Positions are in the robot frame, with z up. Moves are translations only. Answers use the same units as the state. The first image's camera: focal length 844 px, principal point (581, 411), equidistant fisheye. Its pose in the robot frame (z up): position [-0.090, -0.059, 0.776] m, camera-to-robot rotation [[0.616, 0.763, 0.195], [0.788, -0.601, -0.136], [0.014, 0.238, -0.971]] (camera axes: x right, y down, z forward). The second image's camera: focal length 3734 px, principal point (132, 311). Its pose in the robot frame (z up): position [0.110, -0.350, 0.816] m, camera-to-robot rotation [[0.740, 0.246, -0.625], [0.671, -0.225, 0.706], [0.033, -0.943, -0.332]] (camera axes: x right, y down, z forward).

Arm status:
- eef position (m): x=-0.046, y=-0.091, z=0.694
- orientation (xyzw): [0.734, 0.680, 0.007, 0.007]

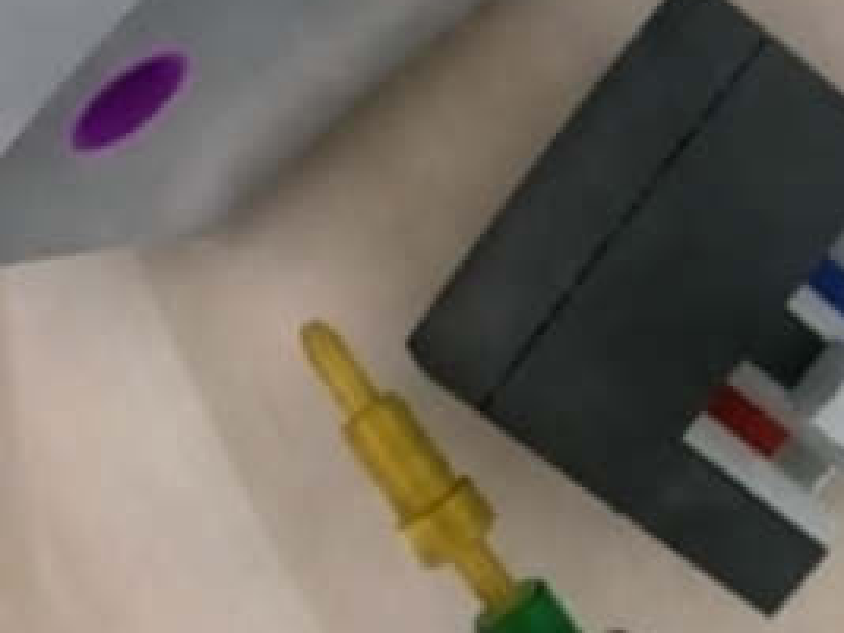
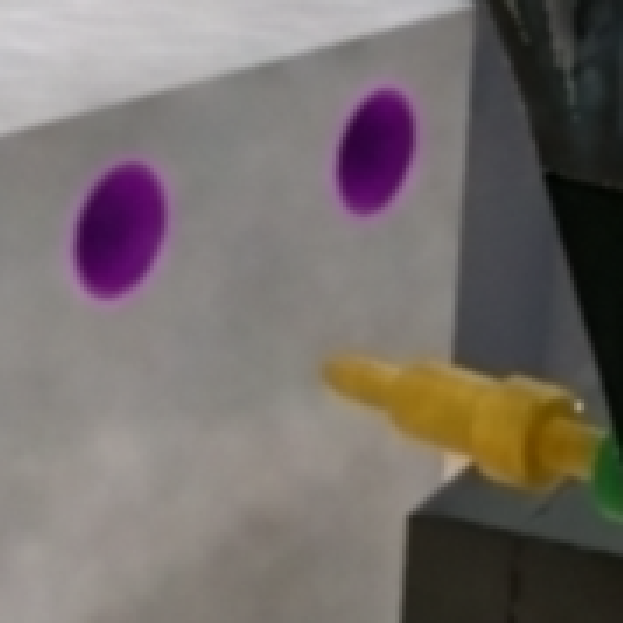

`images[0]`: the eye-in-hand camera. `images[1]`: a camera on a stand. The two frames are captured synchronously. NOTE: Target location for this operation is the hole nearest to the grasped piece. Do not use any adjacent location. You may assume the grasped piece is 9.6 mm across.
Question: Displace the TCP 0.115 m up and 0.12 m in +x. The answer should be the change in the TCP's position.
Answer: x=0.120, y=0.000, z=0.115

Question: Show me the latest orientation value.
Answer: [0.734, 0.680, 0.007, 0.007]
